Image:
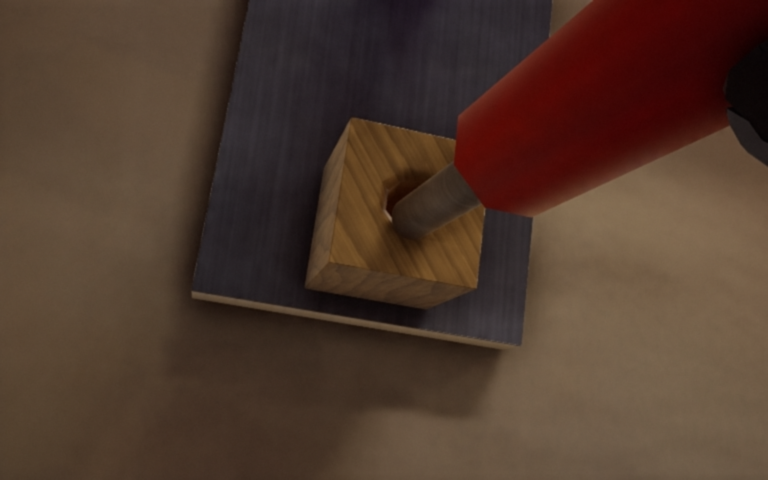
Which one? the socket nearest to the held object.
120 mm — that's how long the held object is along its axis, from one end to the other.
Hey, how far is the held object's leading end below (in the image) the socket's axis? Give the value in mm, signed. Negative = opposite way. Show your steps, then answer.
Leading end at [410, 219], socket at [413, 202]
Gap along the axis ≈ 1.0 mm
Pushed straight in, it lands at [409, 220]
Its miss has a component of 18.3 px toward the bottom of the picture
Scale that way ≈ 4.91 px/mm
Offset = 18.3 / 4.91 = 3.7 mm
Answer: 3.7
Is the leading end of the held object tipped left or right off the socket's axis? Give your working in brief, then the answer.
Leading end at [410, 219]
50 mm back along its center line: [544, 132]
If it were straight, that would be at [511, 132]
The difference has a component of 33.7 px right
At about 6.97 px/mm, that's 33.7 / 6.97 = 4.8 mm
Its tail end leans asin(4.8 / 50) = 6° that way, so its leading end points left
Answer: Left
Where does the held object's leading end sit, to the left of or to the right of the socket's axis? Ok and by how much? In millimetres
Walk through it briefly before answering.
Leading end at [410, 219], socket at [413, 202]
Gap along the axis ≈ 1.0 mm
Pushed straight in, it lands at [409, 220]
Its miss has a component of 4.5 px left
Scale that way ≈ 4.89 px/mm
Offset = 4.5 / 4.89 = 0.9 mm
Answer: Left, 0.9 mm
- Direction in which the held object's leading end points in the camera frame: [-0.33, 0.21, 0.92]
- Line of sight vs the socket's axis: 22 degrees
